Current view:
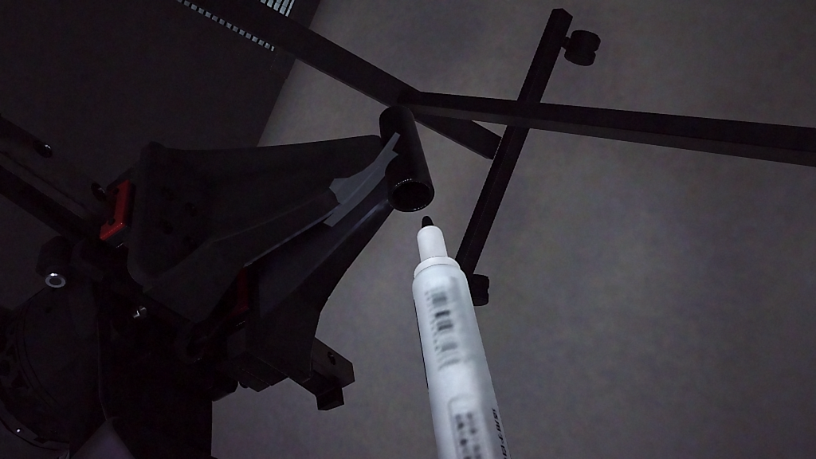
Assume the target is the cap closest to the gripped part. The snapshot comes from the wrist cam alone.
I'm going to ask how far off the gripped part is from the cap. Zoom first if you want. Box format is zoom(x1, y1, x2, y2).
zoom(370, 170, 510, 310)
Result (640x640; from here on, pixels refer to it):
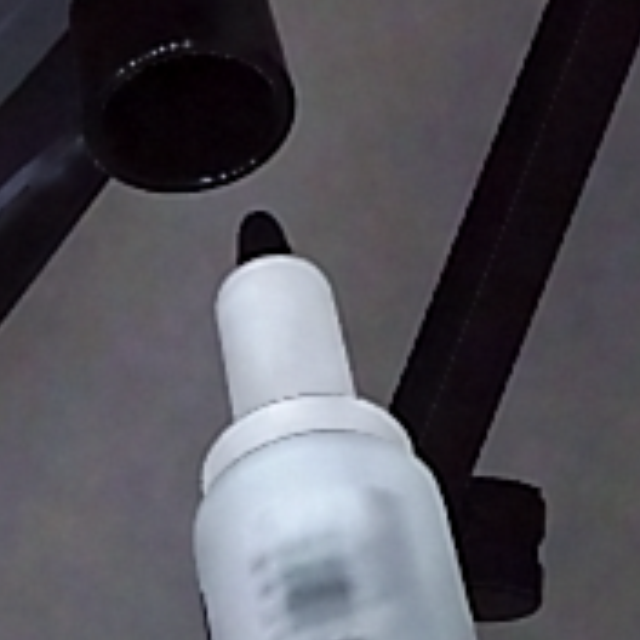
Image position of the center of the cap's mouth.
(190, 121)
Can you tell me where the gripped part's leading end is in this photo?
(256, 216)
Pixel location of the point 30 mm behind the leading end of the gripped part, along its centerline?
(325, 558)
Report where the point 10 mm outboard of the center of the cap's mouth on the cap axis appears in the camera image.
(212, 232)
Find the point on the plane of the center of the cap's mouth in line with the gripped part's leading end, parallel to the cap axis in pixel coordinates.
(239, 138)
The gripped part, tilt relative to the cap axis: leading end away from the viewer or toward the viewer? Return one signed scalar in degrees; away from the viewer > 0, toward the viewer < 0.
5.4
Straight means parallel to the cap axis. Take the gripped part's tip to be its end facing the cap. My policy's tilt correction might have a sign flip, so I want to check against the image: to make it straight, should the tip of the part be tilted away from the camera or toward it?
The tip should be tilted toward the camera.
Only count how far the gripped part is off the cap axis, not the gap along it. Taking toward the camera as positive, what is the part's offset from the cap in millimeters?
-2.5 mm
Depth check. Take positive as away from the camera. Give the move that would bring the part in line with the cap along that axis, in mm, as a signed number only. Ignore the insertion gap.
-2.5
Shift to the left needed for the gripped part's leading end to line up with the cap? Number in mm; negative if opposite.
2.9
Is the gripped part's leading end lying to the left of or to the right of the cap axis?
right
